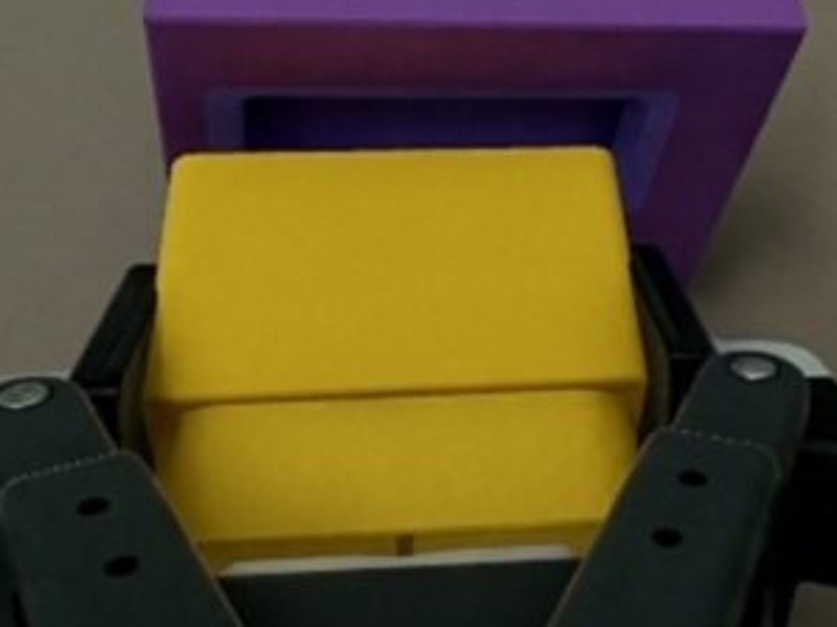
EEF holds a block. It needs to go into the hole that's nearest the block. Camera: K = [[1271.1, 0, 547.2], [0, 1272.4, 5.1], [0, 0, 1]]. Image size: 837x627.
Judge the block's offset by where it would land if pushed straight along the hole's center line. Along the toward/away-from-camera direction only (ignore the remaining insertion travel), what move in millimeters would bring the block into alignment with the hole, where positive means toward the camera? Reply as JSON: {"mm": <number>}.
{"mm": -5.9}
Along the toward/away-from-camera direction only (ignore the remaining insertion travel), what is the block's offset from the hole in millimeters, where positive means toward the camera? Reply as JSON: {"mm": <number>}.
{"mm": 5.9}
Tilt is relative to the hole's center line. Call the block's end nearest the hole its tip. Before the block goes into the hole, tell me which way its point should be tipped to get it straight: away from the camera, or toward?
Toward
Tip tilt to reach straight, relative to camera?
9° toward the camera.
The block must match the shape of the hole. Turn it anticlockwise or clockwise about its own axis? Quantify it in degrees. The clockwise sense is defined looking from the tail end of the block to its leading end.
2° clockwise
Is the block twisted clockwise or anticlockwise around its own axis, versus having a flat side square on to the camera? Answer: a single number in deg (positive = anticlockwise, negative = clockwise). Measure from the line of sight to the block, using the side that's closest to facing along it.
-1
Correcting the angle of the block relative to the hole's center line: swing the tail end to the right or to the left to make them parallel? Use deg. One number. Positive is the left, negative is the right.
0
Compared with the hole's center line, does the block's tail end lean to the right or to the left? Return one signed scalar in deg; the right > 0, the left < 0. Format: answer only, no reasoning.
0
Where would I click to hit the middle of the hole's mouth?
(441, 156)
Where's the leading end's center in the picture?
(396, 220)
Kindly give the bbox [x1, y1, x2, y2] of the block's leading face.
[170, 144, 614, 290]
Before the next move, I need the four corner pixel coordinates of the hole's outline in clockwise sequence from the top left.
(235, 96), (652, 98), (615, 207), (242, 210)
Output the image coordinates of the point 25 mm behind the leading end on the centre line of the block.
(399, 364)
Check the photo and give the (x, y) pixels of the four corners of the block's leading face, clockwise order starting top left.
(170, 152), (614, 144), (591, 278), (191, 290)
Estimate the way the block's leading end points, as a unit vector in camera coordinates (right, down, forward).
[-0.10, -0.65, 0.76]
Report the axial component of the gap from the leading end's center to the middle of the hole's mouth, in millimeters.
14.8
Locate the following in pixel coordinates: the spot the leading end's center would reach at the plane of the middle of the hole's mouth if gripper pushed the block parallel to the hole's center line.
(394, 137)
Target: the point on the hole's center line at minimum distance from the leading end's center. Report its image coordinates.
(445, 237)
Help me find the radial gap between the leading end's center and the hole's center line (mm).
9.4
